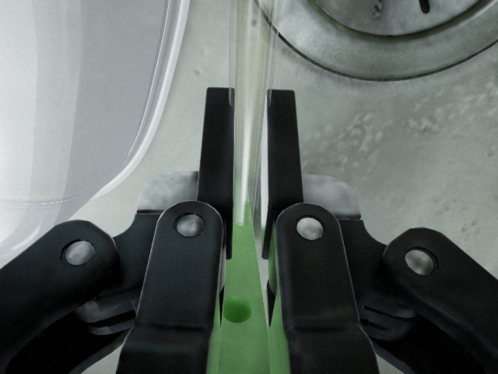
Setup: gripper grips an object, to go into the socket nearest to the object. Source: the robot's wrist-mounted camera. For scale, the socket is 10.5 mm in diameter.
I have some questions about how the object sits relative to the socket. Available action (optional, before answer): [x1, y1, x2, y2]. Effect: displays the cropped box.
[130, 124, 380, 374]
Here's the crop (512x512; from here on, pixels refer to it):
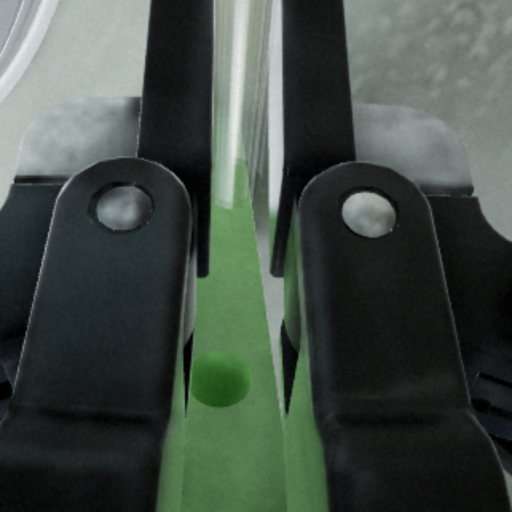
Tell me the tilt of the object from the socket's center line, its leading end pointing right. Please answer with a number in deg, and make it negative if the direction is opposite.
-0.6
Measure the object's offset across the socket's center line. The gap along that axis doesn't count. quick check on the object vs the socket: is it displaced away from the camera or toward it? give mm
away from the camera, 22.0 mm
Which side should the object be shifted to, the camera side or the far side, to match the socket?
The camera side, 22.0 mm.
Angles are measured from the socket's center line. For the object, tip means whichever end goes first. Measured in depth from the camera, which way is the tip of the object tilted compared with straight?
Away from the camera
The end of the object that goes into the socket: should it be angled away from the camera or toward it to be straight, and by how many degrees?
Toward the camera, 15.5°
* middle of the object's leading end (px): (231, 183)
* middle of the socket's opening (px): (219, 378)
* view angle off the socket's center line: 34.3°
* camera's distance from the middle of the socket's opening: 15.1 cm
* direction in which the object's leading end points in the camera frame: [-0.04, 0.56, 0.83]
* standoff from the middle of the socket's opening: 22.4 mm
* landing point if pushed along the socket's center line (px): (228, 273)
